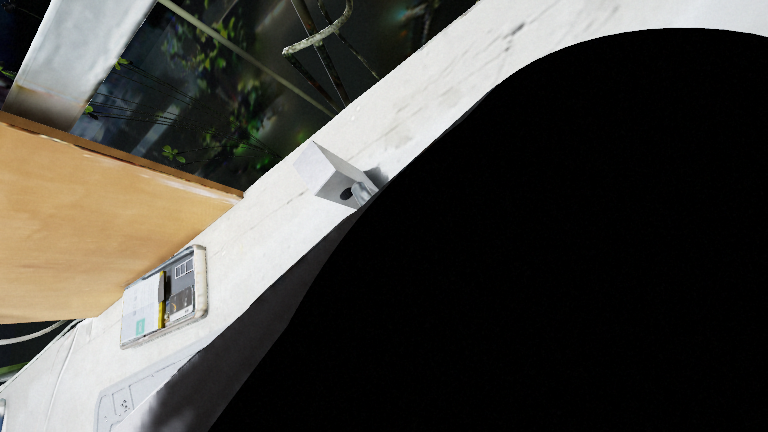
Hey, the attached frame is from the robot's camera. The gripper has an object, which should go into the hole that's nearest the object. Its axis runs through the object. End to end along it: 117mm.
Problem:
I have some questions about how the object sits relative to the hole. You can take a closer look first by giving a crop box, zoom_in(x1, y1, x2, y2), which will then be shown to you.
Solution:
zoom_in(300, 120, 400, 220)
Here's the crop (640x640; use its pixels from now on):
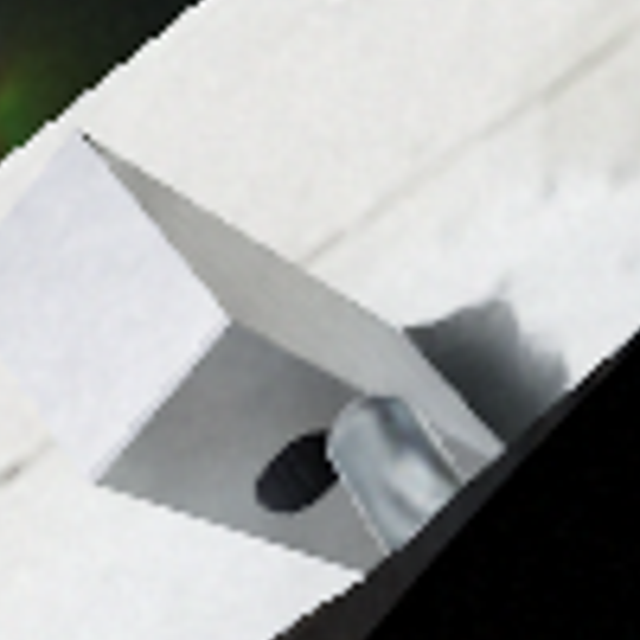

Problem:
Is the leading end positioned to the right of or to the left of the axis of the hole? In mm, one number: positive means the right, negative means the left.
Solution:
7.5

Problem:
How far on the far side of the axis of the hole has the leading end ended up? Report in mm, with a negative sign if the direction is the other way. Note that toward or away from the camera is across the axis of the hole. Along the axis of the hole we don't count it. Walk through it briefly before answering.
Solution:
Leading end at (366, 422), hole at (303, 473)
Gap along the axis ≈ 5.3 mm
Pushed straight in, it lands at (336, 384)
Its miss has a component of 49.3 px nearer to the camera
Scale that way ≈ 6.41 px/mm
Offset = 49.3 / 6.41 = 7.7 mm
So: -7.7

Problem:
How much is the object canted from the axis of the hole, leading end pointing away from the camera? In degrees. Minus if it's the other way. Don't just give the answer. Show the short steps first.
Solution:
If it were straight, the object would be seen about 55° from end-on
It's seen about 47° from end-on
Its tail end leans 55 - 47 = 8° nearer to the camera, so its leading end points further from the camera
So: 8
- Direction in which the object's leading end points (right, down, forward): [-0.46, -0.71, 0.54]
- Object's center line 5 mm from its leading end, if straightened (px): (396, 458)
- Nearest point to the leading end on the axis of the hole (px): (332, 510)
